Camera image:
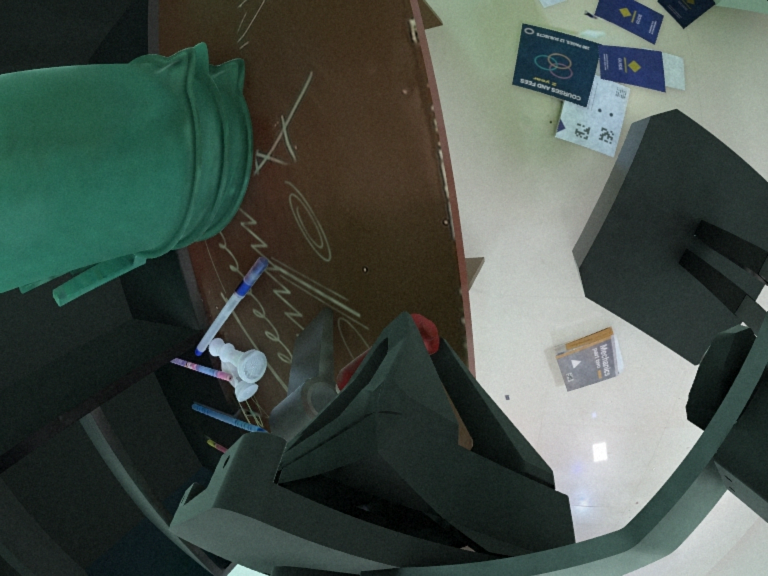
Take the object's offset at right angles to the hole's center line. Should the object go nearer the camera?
Yes

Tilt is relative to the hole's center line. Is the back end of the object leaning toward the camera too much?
Yes

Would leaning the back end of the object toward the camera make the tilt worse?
Yes
